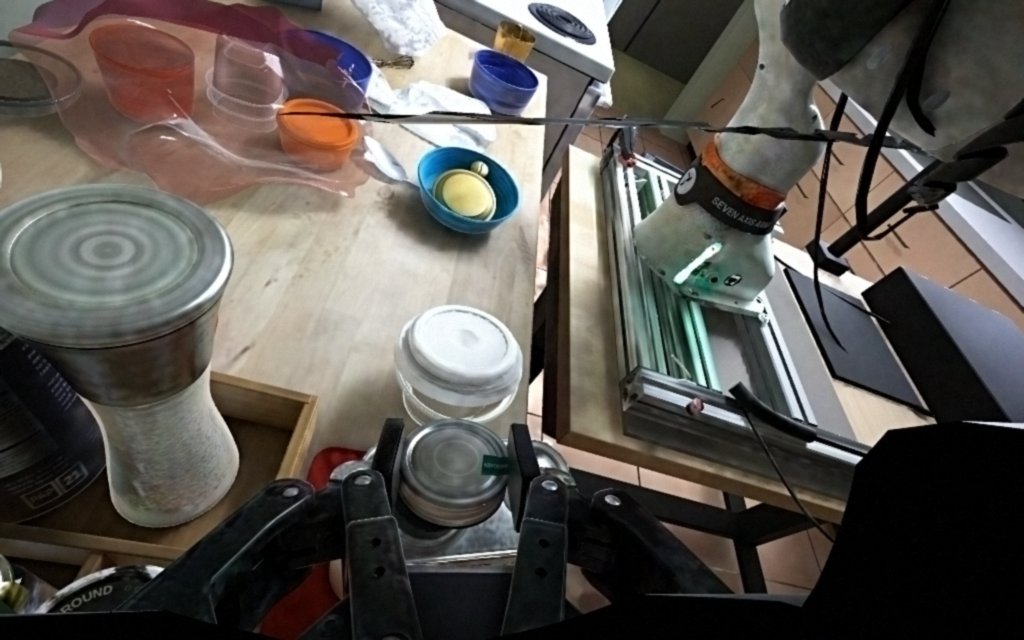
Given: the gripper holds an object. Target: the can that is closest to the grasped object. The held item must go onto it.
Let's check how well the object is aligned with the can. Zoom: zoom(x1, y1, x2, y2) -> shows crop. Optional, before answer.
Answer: zoom(320, 370, 560, 610)
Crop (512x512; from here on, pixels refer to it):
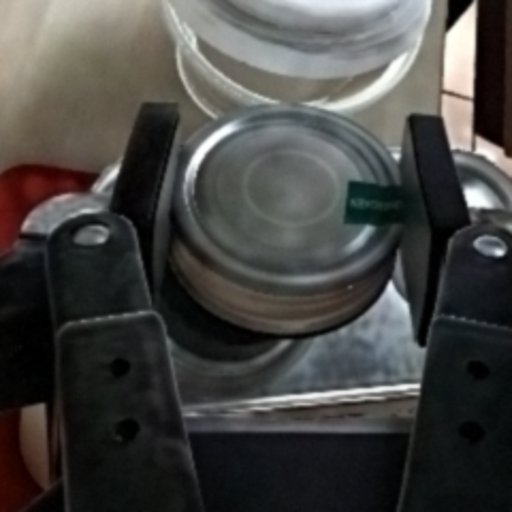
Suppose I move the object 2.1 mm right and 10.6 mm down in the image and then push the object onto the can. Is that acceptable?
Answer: Not yet. That move goes the wrong way. Swing the object's back end 10.7° right and 18.7° down in the image, pivoting on its lower end. Move the object 2.1 mm right and 10.6 mm up in the image. Then guide it straight on.
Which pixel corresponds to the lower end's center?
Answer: (282, 235)
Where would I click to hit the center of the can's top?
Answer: (240, 254)
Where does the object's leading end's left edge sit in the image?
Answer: (163, 232)
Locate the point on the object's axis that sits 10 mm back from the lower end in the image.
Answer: (289, 197)
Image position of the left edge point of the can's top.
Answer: (153, 241)
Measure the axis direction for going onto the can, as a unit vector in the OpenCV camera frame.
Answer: [-0.39, 0.59, 0.70]
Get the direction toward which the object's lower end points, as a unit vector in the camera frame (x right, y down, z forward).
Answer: [-0.19, 0.84, 0.50]
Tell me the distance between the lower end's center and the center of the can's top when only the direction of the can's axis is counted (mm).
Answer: 40.8
